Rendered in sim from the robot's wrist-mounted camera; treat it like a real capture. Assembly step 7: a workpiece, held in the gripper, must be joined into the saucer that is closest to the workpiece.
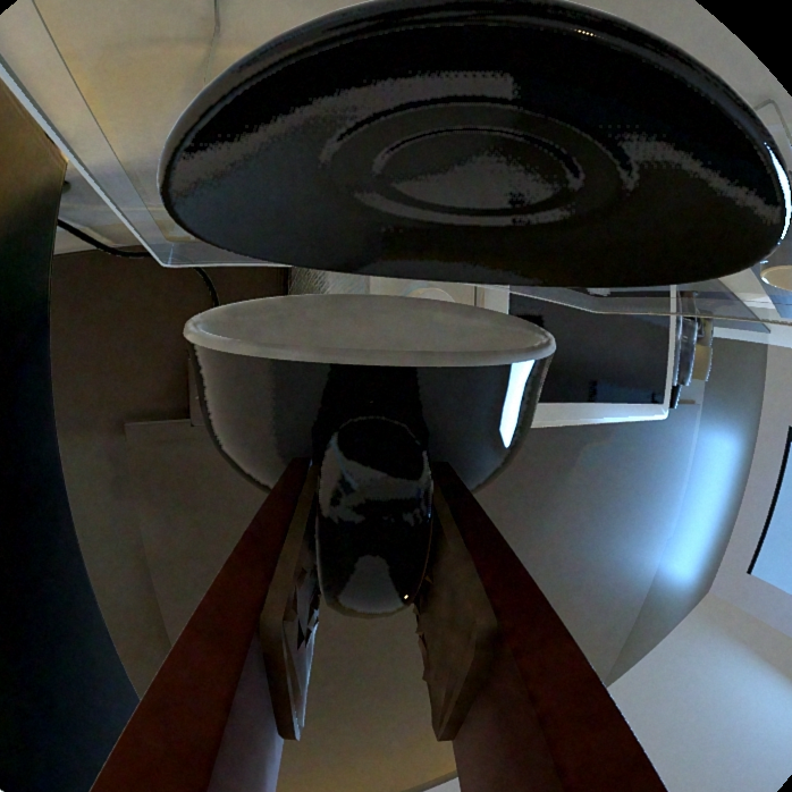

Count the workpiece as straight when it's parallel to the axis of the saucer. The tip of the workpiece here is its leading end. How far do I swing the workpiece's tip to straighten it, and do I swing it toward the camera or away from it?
12°, away from the camera
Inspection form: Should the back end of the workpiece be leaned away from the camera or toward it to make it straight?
The back end should be leaned 12° toward the camera.
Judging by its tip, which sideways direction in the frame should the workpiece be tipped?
Left
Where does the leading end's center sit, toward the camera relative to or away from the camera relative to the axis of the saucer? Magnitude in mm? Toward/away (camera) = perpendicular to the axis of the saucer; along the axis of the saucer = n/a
away, 11.7 mm
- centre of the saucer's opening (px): (477, 236)
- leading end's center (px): (370, 306)
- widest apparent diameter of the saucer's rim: 600 px
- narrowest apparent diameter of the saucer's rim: 247 px
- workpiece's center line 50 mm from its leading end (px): (364, 457)
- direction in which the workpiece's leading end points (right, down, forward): [0.03, -0.90, -0.43]
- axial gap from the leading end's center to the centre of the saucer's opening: 19.4 mm
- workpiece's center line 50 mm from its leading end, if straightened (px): (365, 470)
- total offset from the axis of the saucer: 31.6 mm
